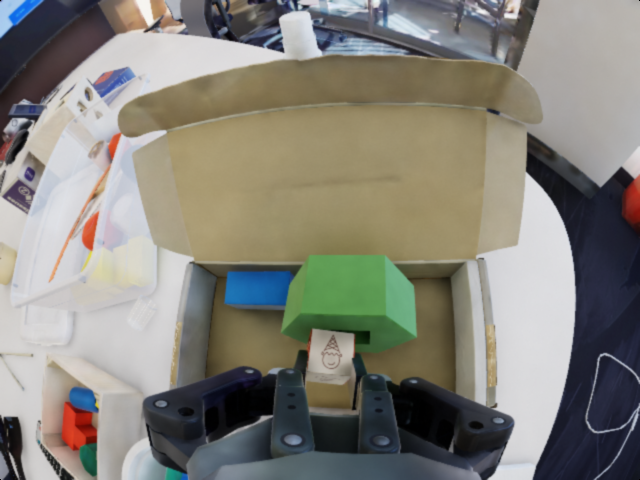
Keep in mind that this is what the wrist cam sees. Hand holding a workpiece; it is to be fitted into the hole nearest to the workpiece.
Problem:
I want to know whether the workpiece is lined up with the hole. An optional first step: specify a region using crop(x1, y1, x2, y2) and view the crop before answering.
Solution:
crop(260, 300, 390, 430)
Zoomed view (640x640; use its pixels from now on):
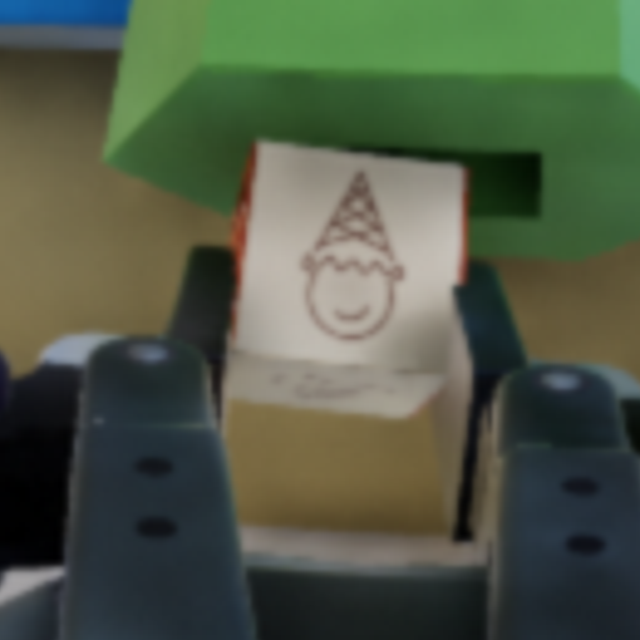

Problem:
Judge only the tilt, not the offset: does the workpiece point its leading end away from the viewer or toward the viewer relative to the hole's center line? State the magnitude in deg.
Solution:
4° away

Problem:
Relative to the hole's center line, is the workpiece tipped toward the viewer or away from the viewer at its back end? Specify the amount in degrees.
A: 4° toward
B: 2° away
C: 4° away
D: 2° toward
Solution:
A

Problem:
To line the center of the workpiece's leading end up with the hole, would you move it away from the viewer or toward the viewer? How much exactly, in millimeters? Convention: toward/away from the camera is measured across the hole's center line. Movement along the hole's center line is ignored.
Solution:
Can't tell exactly from this view: probably between 5.0 mm toward and 5.0 mm away. I'd look again from closer, or from another side.

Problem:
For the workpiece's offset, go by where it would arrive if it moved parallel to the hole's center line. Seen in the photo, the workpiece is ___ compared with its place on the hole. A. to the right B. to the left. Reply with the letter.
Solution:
B

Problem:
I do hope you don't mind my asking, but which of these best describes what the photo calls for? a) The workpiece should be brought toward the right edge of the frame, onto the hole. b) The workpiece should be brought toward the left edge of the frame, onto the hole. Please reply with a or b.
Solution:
a

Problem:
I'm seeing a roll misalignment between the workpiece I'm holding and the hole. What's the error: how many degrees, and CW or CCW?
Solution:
15° CW

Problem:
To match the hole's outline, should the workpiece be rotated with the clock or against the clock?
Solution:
against

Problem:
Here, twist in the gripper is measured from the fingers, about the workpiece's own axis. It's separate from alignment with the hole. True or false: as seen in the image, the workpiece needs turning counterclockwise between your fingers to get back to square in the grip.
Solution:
True

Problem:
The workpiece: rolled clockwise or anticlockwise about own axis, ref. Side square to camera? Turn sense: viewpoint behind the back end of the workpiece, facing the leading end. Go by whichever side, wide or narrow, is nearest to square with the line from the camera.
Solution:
Clockwise

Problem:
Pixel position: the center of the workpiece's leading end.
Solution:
(345, 190)

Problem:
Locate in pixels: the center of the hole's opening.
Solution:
(429, 185)

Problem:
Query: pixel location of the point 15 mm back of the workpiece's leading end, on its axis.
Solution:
(335, 296)

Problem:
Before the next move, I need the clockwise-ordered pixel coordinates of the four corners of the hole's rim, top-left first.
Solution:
(303, 143), (542, 151), (539, 218), (334, 211)

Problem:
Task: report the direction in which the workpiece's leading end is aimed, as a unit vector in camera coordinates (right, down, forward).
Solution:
[0.10, -0.75, 0.65]

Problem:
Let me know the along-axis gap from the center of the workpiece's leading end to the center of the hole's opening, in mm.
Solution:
2.4

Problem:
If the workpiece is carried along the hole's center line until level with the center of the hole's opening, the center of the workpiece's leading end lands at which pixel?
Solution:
(346, 174)

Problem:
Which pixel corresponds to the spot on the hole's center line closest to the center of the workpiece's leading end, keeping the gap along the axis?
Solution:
(428, 201)

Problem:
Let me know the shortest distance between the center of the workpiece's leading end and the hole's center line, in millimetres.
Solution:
11.5
